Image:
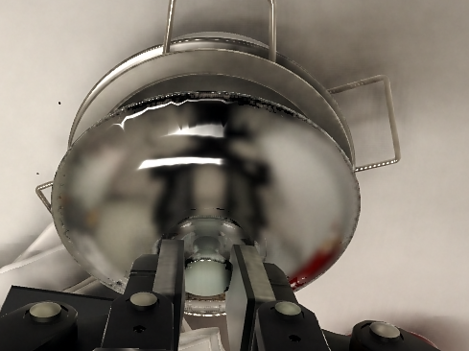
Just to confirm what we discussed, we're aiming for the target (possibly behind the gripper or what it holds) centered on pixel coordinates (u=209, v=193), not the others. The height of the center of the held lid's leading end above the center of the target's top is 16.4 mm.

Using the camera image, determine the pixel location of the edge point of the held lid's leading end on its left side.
(53, 218)

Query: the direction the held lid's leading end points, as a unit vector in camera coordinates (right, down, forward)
[-0.01, -0.70, 0.72]

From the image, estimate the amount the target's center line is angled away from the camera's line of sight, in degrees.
34

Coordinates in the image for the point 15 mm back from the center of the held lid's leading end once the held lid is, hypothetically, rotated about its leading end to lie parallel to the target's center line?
(204, 256)

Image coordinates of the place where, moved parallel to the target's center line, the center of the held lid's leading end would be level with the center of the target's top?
(209, 196)

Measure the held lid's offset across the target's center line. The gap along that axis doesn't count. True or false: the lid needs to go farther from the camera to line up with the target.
False

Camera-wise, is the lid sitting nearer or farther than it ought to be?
farther

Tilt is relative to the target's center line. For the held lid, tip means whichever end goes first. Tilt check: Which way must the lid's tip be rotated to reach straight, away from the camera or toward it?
The tip must be rotated 8° away from the camera.

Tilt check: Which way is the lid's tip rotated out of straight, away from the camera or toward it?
The tip is rotated 8° toward the camera.

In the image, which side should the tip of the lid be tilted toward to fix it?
Right

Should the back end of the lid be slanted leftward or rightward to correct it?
It should be slanted leftward.
